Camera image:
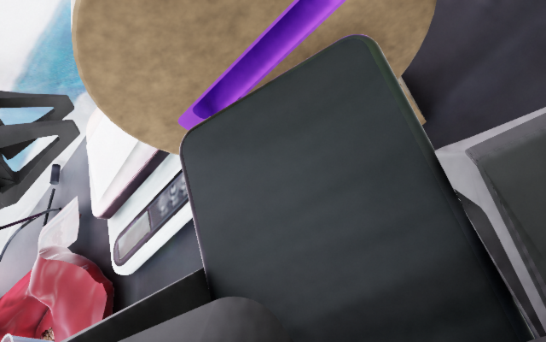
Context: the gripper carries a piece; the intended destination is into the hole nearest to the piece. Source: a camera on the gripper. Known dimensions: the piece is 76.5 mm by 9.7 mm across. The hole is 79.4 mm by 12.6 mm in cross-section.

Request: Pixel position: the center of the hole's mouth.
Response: (266, 53)

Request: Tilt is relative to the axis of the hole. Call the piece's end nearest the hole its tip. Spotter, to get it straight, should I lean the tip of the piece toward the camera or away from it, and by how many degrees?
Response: Away from the camera, 5°

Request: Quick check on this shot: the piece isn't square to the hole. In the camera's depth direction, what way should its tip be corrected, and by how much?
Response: Away from the camera, 5°

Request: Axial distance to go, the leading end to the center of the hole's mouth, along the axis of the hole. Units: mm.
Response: 19.0 mm

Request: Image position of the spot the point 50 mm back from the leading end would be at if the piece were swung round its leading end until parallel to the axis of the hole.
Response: (309, 216)

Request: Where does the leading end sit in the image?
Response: (267, 88)

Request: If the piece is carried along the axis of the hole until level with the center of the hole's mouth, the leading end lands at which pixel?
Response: (254, 50)

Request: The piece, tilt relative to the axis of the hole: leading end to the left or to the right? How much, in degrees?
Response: Left, 1°

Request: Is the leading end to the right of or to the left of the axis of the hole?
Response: Left

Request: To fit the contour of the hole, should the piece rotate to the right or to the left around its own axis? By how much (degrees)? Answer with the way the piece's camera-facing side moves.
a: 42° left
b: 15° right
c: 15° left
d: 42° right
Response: c

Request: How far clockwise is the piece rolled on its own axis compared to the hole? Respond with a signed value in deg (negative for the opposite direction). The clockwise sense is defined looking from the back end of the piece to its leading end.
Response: 15

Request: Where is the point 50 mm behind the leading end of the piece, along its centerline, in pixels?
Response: (315, 221)

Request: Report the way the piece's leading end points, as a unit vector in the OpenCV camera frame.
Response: [-0.28, -0.84, 0.46]

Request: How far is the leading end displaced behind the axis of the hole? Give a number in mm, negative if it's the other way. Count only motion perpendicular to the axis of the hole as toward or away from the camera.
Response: -3.1

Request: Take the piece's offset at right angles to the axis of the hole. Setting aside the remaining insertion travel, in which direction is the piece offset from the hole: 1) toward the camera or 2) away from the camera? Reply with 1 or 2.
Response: 1
